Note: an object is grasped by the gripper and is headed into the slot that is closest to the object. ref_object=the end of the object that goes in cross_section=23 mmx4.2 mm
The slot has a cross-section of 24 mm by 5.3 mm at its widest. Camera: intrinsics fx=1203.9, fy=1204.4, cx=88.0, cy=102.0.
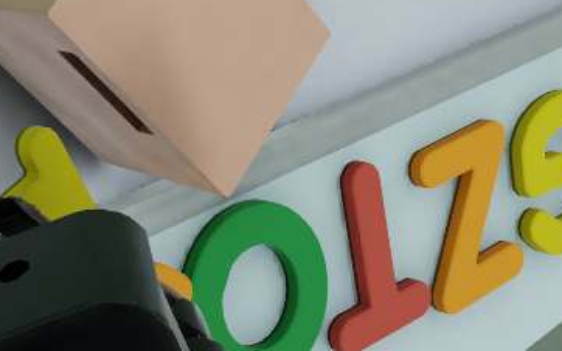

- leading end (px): [74, 173]
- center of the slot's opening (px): [107, 94]
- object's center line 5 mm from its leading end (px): [55, 190]
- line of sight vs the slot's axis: 73.6 degrees
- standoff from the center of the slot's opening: 15 mm
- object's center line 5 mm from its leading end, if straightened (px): [58, 197]
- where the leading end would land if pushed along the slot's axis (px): [120, 103]
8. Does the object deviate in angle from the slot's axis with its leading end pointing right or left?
right
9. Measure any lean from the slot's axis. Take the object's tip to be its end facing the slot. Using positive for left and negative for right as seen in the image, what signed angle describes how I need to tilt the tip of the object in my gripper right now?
11.6°
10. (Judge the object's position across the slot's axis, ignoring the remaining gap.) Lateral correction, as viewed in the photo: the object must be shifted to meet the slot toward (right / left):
Left
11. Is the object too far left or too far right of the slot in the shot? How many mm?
Right, 3 mm
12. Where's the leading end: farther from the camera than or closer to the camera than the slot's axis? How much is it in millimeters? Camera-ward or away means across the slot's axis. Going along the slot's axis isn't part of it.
0 mm
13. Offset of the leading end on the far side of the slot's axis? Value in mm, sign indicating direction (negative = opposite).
0
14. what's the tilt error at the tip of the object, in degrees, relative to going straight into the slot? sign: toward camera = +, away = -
-18.3°
